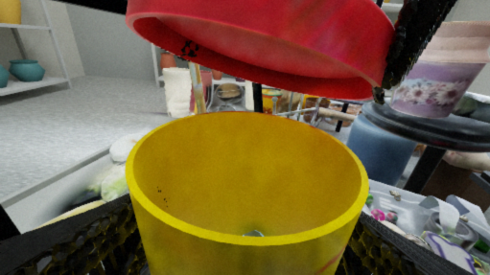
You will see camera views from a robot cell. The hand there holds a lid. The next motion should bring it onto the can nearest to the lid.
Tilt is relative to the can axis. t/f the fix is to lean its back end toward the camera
true
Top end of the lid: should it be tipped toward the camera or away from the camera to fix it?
toward
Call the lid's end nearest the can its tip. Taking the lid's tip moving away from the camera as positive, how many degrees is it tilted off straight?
-16°
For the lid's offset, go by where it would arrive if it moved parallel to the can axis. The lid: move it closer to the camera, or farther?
Closer
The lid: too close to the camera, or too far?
Too far
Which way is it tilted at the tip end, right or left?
left
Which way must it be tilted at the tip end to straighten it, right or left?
right
